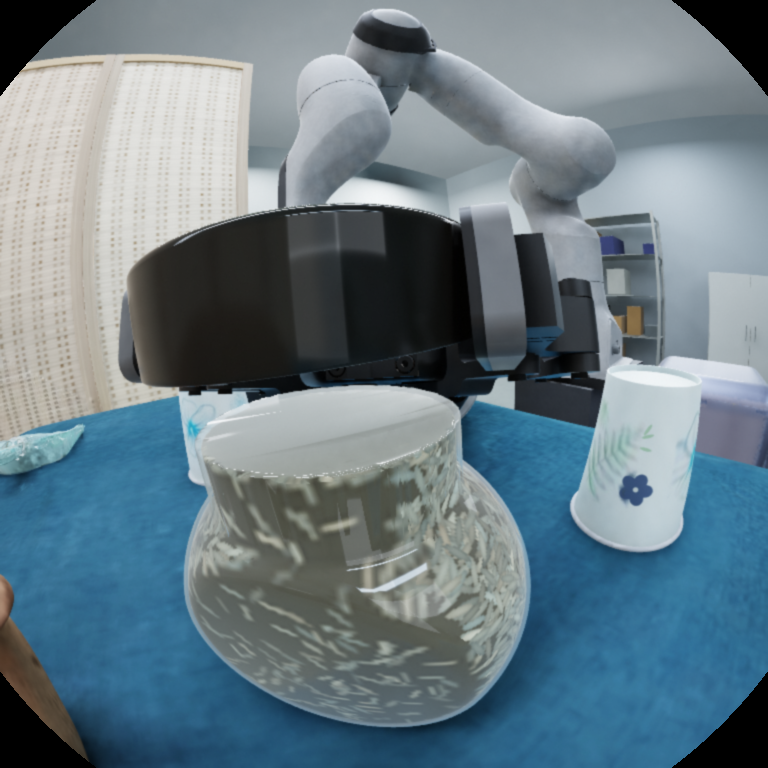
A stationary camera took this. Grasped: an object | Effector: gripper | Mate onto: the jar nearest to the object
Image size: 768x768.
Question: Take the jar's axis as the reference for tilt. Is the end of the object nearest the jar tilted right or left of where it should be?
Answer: right

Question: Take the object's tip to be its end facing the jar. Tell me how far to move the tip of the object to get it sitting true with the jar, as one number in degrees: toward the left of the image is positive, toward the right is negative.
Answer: 2°

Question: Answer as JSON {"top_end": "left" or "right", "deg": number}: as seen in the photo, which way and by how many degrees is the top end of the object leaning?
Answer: {"top_end": "left", "deg": 2}

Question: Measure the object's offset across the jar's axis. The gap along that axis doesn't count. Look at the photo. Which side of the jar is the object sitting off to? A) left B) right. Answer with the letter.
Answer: A

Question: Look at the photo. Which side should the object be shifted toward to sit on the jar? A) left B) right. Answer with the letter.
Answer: B

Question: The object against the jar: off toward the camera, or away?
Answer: toward the camera

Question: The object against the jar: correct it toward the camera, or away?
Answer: away

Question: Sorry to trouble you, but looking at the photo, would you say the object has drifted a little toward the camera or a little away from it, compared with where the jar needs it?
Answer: toward
